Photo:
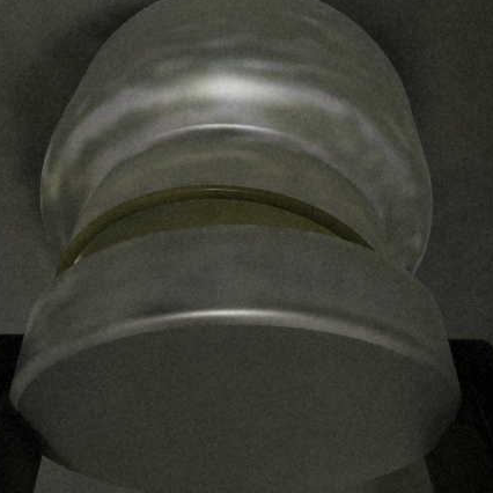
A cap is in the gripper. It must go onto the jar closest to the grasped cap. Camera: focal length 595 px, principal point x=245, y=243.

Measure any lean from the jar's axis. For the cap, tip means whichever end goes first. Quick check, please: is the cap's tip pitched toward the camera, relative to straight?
Yes
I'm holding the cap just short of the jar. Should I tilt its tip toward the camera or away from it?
Away from the camera.
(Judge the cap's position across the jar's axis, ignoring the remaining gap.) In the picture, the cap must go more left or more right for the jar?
More left
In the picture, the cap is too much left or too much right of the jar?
Too much right
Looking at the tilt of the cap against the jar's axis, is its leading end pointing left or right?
left
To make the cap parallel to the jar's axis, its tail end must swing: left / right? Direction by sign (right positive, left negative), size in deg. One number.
-4
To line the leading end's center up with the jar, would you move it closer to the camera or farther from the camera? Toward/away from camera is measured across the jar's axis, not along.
farther
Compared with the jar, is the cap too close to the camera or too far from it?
Too close
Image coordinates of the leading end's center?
x=236, y=355
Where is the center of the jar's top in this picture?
x=224, y=329
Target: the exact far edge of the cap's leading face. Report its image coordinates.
x=225, y=432
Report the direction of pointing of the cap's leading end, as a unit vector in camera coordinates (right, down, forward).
[-0.01, -0.77, 0.63]
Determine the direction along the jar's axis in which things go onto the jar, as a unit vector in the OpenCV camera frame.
[0.05, -0.65, 0.76]
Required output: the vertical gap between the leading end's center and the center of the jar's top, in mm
7.9
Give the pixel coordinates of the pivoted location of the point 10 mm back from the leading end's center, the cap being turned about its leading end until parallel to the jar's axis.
x=232, y=409
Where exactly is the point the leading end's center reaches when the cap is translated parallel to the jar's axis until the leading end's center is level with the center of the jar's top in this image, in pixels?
x=239, y=318
